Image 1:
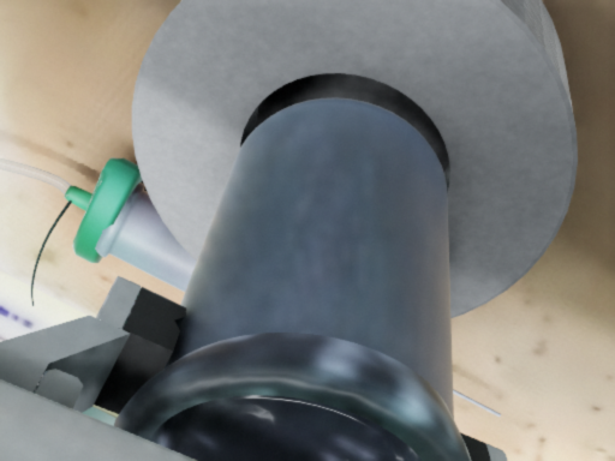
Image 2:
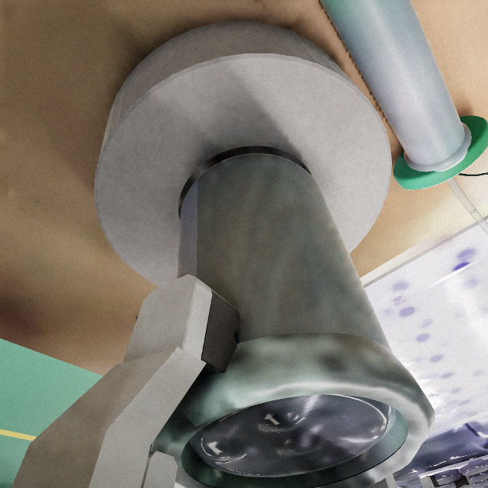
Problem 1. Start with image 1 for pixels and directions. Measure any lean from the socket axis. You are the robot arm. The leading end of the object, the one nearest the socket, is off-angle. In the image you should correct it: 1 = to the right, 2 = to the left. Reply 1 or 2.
1

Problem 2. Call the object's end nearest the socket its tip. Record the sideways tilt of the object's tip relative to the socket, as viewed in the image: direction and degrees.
Left, 4°

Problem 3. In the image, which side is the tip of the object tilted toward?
Left

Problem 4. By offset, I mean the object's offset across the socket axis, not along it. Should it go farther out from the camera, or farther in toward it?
Farther in toward the camera, 2 mm.

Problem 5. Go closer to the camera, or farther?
Closer.

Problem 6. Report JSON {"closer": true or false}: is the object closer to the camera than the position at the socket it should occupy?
{"closer": false}
